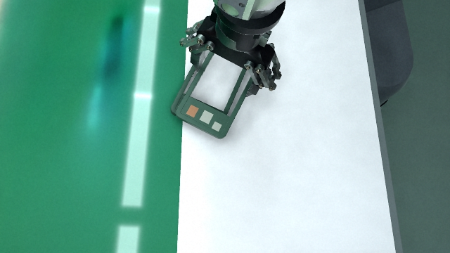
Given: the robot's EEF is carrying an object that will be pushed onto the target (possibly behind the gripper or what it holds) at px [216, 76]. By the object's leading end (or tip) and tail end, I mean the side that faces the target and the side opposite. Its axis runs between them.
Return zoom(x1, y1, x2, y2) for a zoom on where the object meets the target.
zoom(110, 0, 360, 250)
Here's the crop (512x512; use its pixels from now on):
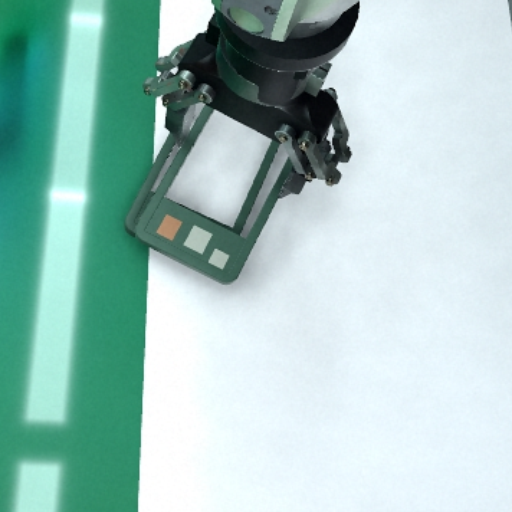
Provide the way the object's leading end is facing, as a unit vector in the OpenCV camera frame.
[-0.13, 0.29, 0.95]
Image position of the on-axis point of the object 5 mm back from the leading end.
(235,162)
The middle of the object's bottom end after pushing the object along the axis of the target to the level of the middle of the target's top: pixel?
(231,172)
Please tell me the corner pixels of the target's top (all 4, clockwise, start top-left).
(211,50), (303,93), (224,273), (120,226)
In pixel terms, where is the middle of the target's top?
(217,155)
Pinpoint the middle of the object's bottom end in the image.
(234,164)
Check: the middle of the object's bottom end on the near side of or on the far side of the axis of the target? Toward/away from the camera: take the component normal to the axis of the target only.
Near side
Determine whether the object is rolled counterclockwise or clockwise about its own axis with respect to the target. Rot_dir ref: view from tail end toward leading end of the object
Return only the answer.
Clockwise
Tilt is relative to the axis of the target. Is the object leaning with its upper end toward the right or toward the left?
Its upper end is leaning toward the left.
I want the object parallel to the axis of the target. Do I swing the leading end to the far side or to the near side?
Near side
